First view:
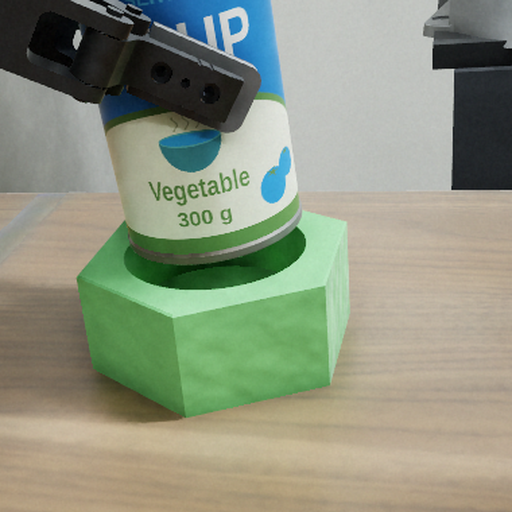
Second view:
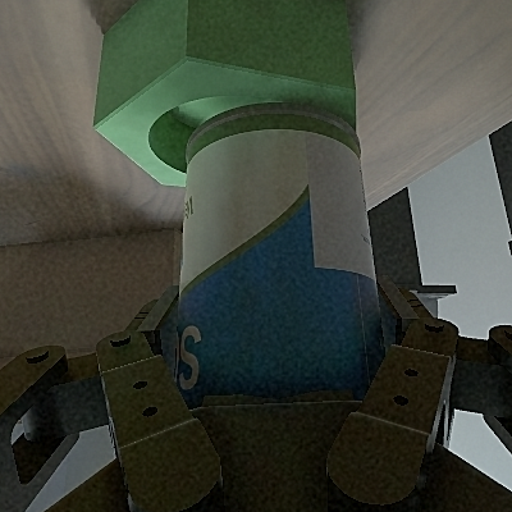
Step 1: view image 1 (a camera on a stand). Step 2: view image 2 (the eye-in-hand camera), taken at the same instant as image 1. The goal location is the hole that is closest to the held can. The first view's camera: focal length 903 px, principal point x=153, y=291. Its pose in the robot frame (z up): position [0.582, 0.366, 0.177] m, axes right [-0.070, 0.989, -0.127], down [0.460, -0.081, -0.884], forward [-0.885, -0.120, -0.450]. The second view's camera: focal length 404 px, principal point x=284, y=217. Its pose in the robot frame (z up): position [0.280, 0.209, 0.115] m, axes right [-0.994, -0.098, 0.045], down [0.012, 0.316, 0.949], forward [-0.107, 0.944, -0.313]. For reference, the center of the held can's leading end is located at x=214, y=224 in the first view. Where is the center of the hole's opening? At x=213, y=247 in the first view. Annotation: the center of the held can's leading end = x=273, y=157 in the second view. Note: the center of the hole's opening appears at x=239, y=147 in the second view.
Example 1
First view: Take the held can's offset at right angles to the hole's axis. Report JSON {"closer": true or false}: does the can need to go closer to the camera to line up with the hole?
{"closer": true}
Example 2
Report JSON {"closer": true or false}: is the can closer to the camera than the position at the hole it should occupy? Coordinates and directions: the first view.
{"closer": false}
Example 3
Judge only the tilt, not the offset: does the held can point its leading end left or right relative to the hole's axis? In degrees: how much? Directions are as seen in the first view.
right, 4 degrees
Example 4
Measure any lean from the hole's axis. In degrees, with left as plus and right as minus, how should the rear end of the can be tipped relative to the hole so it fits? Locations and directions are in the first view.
-4°
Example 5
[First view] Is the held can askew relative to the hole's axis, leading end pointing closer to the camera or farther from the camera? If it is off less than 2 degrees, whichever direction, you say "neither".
neither
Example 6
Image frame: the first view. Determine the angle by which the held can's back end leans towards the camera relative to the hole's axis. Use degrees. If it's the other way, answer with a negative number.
0
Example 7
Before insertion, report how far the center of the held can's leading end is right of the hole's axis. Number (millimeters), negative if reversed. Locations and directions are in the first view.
1.3
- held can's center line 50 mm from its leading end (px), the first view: x=190, y=96
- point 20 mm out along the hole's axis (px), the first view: x=208, y=196
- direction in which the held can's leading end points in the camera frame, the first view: [0.20, 0.87, 0.45]
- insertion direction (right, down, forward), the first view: [0.13, 0.88, 0.45]
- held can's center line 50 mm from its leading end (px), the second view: x=278, y=284
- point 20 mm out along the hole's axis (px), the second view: x=240, y=196
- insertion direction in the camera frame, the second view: [-0.05, -0.95, 0.31]
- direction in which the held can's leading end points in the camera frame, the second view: [-0.04, -0.92, 0.38]
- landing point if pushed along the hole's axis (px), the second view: x=273, y=148
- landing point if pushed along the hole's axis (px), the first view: x=215, y=233
